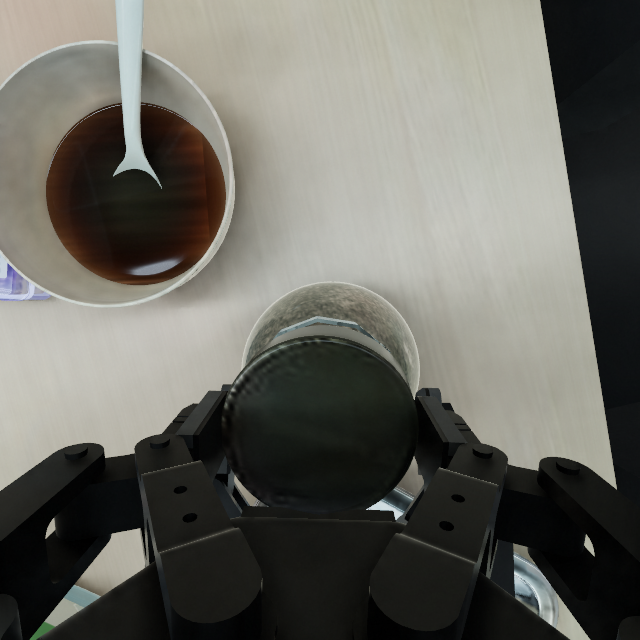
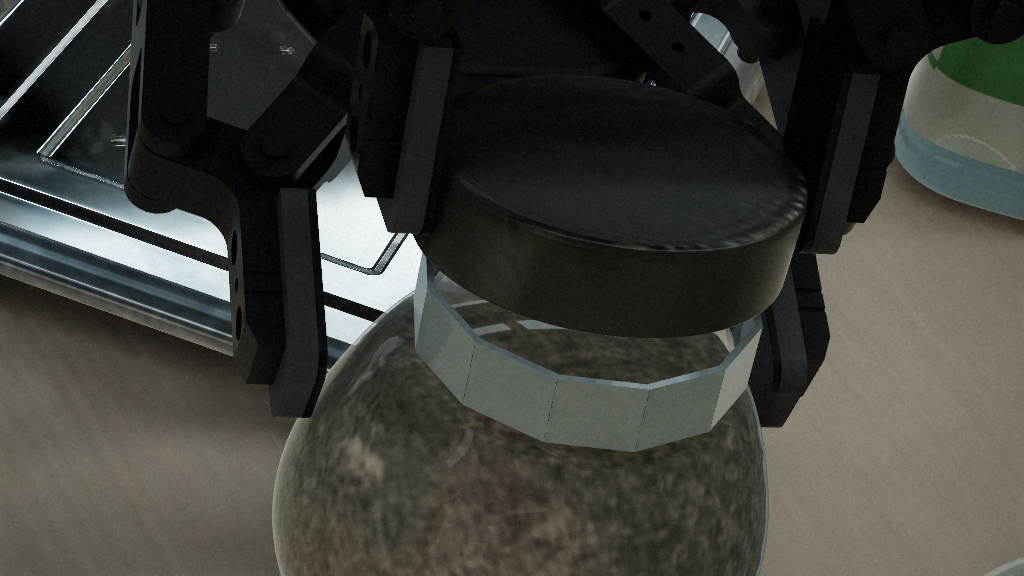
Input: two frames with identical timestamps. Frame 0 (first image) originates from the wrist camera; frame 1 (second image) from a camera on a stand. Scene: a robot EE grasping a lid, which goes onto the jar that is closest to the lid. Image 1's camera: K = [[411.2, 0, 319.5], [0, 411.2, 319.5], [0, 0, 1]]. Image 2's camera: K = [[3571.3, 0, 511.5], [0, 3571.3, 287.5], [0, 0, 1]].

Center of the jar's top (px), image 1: x=324, y=397
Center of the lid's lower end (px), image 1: x=323, y=412
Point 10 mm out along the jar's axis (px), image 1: x=325, y=404
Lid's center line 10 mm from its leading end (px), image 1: x=323, y=423
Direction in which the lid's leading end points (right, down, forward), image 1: [0.01, -0.20, 0.98]
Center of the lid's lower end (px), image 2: x=597, y=243
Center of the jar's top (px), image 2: x=594, y=279
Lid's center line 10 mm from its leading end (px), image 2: x=606, y=193
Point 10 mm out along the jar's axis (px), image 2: x=604, y=233
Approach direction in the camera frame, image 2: [-0.17, 0.79, 0.58]
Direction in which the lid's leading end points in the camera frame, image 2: [-0.16, 0.87, 0.47]
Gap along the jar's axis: 5 mm
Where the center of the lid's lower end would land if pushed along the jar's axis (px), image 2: x=592, y=264
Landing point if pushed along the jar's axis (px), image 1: x=323, y=408

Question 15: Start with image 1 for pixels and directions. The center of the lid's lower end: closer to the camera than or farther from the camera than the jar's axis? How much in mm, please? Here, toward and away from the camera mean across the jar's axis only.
4 mm farther

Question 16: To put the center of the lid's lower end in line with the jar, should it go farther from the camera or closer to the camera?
Closer

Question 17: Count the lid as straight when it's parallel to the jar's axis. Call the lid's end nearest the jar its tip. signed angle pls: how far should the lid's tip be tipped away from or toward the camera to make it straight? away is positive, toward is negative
+7.8°

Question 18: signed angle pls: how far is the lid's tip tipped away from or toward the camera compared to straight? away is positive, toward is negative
-7.8°

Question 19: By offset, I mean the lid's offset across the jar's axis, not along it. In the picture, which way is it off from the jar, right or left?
left

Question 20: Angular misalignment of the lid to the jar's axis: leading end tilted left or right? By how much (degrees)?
0.7 degrees right

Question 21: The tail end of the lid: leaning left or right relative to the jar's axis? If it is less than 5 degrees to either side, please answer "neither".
neither
